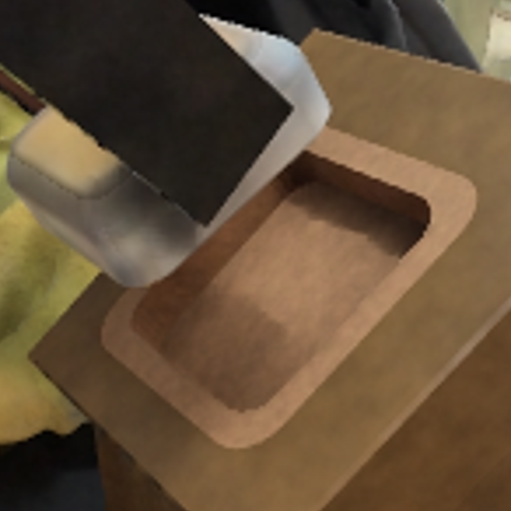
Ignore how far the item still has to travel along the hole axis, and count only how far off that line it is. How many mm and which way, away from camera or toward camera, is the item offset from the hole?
1.6 mm away from the camera.
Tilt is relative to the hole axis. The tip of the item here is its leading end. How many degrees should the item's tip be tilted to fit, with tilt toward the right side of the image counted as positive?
7°
